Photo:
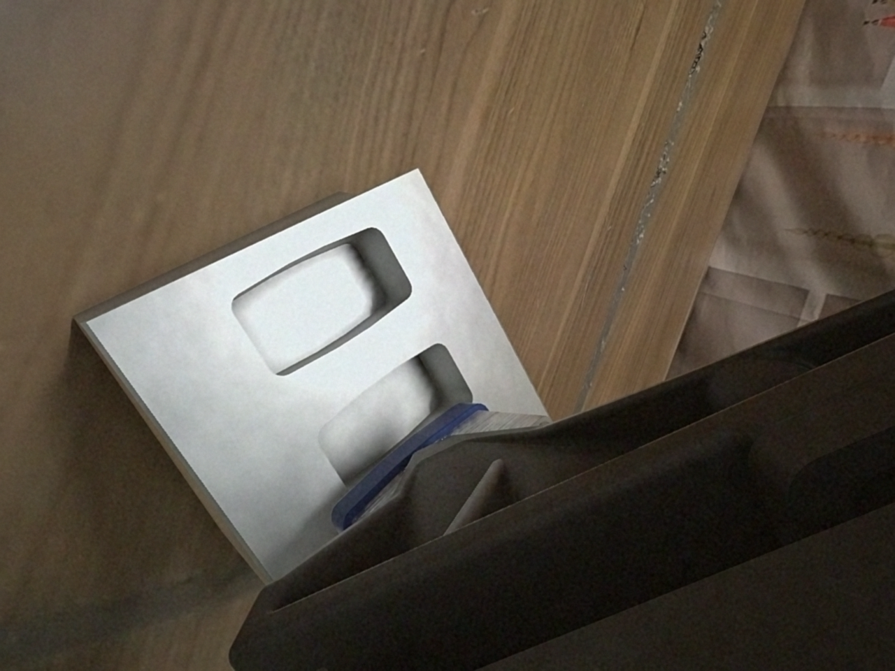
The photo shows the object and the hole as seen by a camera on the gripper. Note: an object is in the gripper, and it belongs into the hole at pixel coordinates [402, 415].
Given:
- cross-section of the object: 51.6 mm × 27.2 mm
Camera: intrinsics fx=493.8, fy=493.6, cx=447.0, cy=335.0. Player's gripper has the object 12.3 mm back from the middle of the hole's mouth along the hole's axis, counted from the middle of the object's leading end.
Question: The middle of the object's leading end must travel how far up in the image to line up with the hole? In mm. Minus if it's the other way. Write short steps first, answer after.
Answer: Leading end at (419, 483), hole at (402, 415)
Gap along the axis ≈ 12.3 mm
Pushed straight in, it lands at (399, 477)
Its miss has a component of 60.5 px down in the image
Scale that way ≈ 3.29 px/mm
Offset = 60.5 / 3.29 = 18.4 mm
Final answer: 18.4
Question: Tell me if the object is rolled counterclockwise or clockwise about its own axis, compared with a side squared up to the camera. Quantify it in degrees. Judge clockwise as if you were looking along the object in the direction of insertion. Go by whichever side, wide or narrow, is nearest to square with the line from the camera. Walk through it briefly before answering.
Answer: Across its leading end, its midline runs from (347, 547) to (478, 429)
Square to the camera, that would run from (386, 575) to (448, 400)
So it's rolled about 33° clockwise
Final answer: clockwise, 33 deg
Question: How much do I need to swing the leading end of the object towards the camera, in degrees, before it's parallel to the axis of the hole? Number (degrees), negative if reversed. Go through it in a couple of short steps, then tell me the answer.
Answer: If it were straight, the object would be seen about 31° from end-on
It's seen about 30° from end-on
Its rear end leans 31 - 30 = 1° closer to the camera, so its leading end points farther from the camera
Final answer: 1
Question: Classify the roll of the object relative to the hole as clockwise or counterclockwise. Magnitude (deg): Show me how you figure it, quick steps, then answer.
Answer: Across its leading end, its midline runs from (347, 547) to (478, 429)
Matched to the hole, that would run from (347, 547) to (479, 430)
So it's rolled about 0°
Final answer: 0 deg
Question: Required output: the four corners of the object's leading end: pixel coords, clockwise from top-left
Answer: (320, 507), (458, 394), (498, 463), (373, 585)
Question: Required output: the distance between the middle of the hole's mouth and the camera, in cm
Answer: 15.8 cm
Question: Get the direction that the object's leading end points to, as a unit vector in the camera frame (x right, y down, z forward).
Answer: [-0.52, 0.08, 0.85]
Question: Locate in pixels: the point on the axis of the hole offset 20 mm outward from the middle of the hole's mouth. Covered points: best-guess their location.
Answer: (434, 419)
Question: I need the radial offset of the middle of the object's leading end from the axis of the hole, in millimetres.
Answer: 18.8 mm
